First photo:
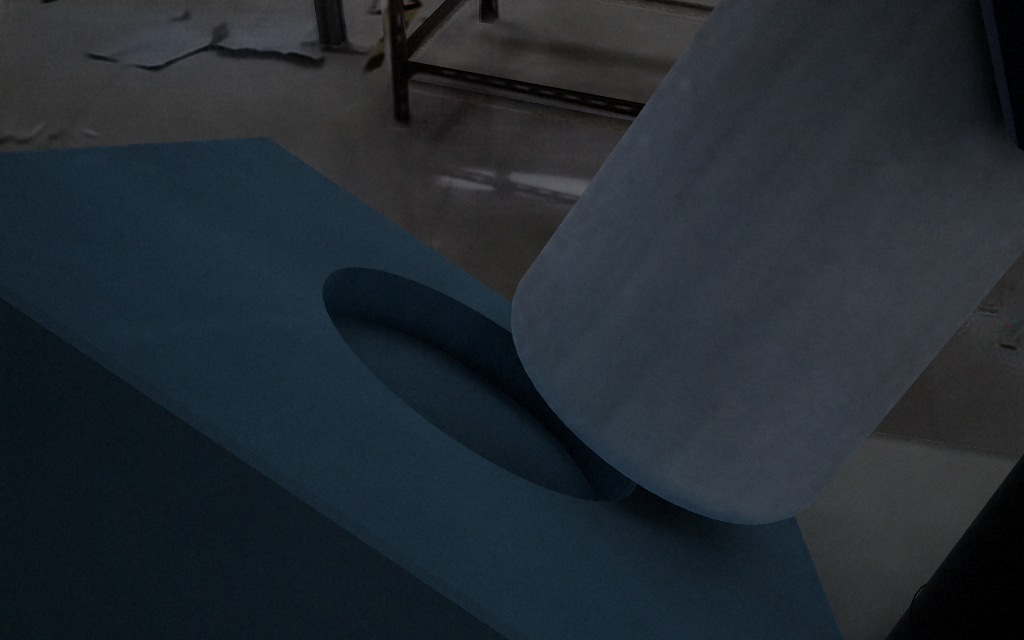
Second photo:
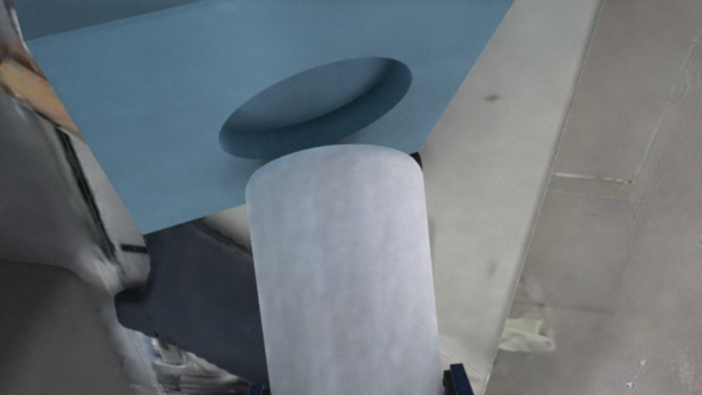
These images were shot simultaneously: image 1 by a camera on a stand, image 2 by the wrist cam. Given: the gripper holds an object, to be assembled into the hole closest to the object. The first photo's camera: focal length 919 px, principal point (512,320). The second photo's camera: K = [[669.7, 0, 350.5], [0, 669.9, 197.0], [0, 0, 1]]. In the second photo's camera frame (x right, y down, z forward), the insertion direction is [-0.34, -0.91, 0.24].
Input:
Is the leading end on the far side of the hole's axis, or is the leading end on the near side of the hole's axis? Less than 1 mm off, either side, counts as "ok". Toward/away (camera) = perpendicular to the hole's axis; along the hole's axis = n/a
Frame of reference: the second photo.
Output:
far side
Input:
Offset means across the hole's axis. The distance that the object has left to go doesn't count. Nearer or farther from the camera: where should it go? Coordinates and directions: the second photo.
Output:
nearer
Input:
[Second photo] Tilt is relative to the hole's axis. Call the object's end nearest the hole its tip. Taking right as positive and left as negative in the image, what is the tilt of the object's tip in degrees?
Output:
13°
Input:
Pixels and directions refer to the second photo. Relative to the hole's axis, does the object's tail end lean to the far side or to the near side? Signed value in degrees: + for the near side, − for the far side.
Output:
5
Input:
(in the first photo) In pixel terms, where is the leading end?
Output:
(654,395)
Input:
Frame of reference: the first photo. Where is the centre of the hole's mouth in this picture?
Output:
(486,374)
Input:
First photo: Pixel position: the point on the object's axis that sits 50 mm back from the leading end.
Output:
(858,131)
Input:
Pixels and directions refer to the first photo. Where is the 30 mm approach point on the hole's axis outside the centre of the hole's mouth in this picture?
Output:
(594,217)
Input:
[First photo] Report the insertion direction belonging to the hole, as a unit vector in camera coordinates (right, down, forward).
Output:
[-0.55, 0.80, 0.25]
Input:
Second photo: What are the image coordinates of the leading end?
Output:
(333,174)
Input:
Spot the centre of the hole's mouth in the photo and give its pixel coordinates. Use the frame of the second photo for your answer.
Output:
(317,113)
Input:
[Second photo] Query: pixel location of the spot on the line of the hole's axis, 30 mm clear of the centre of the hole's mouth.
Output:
(353,209)
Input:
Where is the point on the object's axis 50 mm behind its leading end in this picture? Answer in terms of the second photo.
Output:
(351,333)
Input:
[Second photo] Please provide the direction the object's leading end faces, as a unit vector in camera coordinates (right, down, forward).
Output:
[-0.11, -0.94, 0.32]
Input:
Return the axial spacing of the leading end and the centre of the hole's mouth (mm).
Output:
11.7 mm
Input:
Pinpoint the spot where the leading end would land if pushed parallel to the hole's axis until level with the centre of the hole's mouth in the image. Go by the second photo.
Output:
(321,142)
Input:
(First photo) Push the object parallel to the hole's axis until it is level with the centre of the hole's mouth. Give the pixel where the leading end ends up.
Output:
(612,451)
